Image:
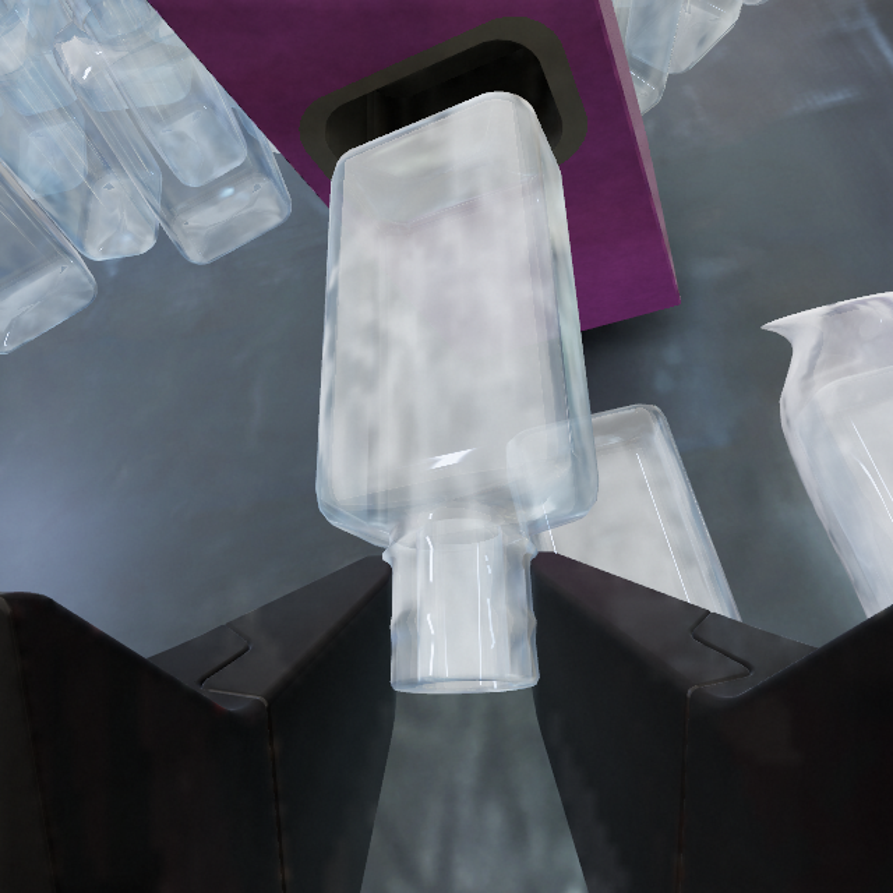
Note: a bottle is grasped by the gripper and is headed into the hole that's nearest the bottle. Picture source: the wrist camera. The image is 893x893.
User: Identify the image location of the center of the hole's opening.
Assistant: (444, 134)
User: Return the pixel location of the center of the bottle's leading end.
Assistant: (445, 167)
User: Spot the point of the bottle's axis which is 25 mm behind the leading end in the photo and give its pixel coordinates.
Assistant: (450, 292)
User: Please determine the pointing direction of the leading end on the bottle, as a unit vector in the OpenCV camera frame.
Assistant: [-0.03, -0.91, 0.41]
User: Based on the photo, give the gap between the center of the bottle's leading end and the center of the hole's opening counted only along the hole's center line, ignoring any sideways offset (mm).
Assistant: 4
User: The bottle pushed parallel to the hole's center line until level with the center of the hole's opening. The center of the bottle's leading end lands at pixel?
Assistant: (444, 149)
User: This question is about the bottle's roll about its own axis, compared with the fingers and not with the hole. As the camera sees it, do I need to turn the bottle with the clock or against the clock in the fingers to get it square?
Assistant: with
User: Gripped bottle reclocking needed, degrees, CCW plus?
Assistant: -25°
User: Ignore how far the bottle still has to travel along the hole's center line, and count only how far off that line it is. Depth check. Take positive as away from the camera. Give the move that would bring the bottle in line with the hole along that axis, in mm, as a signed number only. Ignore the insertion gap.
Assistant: -3
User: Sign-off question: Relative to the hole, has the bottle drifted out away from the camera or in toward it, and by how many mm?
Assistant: Out away from the camera, 3 mm
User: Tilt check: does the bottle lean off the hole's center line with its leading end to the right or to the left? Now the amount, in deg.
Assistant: 1° right
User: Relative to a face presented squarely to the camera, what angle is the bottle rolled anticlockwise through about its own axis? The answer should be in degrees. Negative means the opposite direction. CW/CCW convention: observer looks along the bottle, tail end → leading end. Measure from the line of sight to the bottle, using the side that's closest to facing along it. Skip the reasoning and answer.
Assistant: 24
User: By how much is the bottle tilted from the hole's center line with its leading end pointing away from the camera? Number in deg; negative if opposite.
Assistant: 0
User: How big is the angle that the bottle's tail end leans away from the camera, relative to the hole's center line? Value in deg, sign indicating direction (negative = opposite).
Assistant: 0
